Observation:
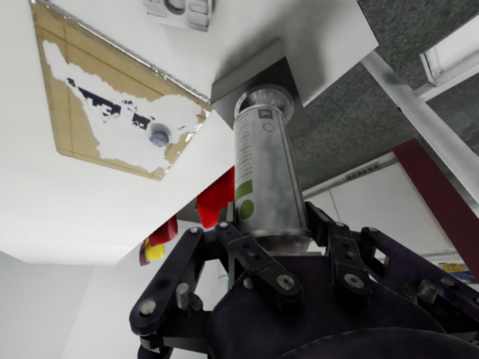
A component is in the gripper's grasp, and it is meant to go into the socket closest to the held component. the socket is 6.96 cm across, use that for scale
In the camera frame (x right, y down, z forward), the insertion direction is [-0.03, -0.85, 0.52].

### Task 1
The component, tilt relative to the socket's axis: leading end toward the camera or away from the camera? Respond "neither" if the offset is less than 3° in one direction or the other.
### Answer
neither

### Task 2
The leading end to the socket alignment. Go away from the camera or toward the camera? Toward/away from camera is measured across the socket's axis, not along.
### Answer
away

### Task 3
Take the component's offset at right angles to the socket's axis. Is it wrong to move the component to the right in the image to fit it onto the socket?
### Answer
No

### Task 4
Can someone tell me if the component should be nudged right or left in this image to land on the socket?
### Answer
It should be nudged right.
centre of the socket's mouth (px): (263, 113)
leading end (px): (259, 127)
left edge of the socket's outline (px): (239, 118)
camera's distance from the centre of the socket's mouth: 25.5 cm
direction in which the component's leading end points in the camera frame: [-0.02, -0.85, 0.52]
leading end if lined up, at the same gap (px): (266, 128)
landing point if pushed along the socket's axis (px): (257, 112)
